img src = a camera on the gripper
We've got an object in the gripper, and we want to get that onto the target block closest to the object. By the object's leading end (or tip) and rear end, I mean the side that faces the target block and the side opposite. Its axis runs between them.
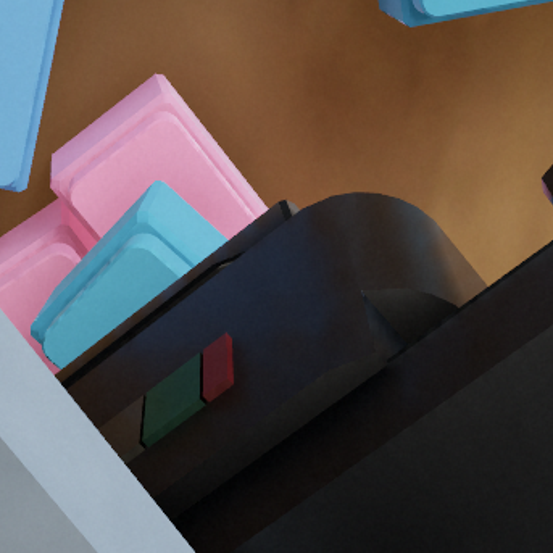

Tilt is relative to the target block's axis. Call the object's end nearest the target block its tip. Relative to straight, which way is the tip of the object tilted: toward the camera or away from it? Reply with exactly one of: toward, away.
away
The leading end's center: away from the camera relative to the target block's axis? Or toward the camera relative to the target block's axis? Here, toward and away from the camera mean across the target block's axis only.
away
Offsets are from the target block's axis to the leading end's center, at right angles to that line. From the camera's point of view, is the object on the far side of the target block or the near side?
The far side
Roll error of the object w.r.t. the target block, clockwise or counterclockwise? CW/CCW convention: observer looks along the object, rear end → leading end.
counterclockwise
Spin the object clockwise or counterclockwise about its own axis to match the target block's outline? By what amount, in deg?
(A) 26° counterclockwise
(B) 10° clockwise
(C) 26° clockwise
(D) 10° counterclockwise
B
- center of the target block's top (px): (204,262)
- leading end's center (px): (226,342)
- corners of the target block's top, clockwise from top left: (58,194), (168,109), (340,326), (237,403)
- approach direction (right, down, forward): [-0.17, -0.34, 0.92]
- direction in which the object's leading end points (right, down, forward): [0.01, -0.33, 0.94]
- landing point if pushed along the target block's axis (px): (215,308)
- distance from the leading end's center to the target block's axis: 6.6 mm
